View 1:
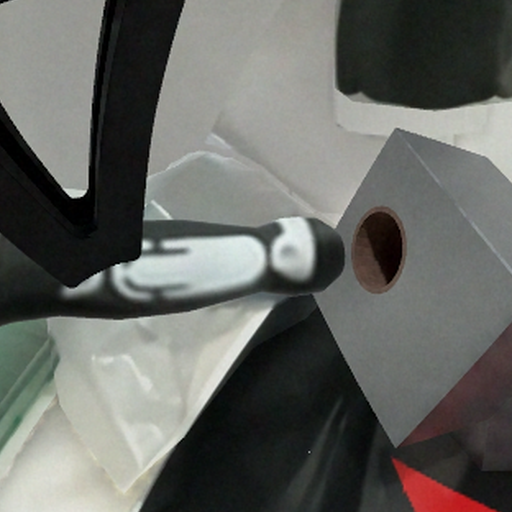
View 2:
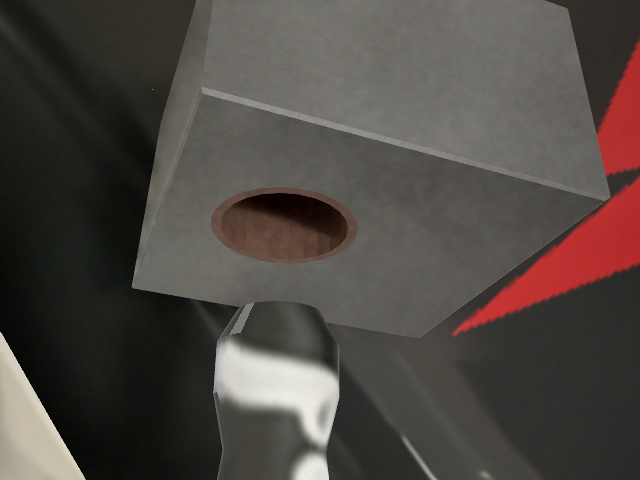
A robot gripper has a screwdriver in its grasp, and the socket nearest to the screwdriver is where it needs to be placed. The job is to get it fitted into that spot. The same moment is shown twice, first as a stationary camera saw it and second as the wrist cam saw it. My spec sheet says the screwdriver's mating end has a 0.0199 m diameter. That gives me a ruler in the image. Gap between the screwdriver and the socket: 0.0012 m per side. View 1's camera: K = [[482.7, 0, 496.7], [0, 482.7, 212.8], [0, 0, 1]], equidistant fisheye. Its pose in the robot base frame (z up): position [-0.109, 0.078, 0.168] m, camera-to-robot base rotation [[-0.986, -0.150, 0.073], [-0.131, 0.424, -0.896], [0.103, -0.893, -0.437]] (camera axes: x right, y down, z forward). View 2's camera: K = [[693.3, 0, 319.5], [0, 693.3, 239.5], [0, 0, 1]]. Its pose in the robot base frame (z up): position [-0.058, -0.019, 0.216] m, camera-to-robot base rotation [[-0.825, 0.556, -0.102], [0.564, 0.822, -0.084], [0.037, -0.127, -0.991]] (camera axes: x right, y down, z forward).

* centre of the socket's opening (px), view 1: [377, 249]
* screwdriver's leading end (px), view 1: [331, 253]
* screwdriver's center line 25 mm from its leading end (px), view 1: [246, 260]
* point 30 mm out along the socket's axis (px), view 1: [285, 241]
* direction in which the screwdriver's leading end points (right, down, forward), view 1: [0.63, -0.02, 0.77]
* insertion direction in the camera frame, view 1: [0.60, 0.12, 0.79]
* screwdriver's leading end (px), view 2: [279, 313]
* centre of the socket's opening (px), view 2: [284, 228]
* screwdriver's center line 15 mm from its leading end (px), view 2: [276, 404]
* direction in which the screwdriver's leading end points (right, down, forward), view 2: [0.01, -0.93, 0.37]
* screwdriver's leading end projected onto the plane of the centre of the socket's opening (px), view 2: [283, 235]
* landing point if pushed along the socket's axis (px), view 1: [374, 256]

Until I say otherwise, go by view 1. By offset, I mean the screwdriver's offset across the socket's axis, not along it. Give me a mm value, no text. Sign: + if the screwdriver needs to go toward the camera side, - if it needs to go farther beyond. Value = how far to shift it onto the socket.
1.0

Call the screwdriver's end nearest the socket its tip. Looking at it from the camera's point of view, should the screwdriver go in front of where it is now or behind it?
front

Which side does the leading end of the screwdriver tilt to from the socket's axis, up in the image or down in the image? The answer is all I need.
up

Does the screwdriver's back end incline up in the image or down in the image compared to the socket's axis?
down

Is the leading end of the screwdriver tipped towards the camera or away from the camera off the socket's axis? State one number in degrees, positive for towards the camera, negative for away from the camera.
2.3

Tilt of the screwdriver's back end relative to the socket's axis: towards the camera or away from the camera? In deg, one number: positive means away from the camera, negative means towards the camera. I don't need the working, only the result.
2.3
